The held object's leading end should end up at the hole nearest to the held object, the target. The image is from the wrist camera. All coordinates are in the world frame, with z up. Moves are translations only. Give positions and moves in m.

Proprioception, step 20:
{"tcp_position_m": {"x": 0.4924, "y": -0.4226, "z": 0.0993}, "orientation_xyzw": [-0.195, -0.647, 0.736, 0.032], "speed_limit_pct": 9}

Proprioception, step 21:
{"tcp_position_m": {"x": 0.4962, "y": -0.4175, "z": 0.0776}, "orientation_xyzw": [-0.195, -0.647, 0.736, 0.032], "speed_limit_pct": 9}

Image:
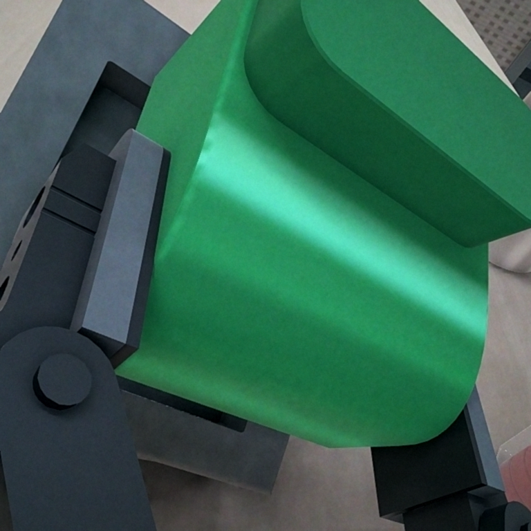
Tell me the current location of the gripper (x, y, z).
{"x": 0.4962, "y": -0.4175, "z": 0.0776}

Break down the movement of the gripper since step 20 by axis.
{"x": 0.0038, "y": 0.0051, "z": -0.0217}
